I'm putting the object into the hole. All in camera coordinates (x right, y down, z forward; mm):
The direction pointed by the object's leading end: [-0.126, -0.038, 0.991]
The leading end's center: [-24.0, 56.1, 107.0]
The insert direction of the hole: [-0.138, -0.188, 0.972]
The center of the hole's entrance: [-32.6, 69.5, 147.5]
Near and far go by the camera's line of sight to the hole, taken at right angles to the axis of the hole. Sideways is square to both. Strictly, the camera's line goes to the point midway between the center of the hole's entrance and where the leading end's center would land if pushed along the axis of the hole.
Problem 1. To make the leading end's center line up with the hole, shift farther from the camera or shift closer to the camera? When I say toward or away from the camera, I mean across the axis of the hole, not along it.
farther

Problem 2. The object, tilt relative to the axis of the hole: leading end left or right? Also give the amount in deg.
2° right

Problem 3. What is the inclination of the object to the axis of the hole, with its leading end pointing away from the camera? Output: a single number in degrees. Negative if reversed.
8
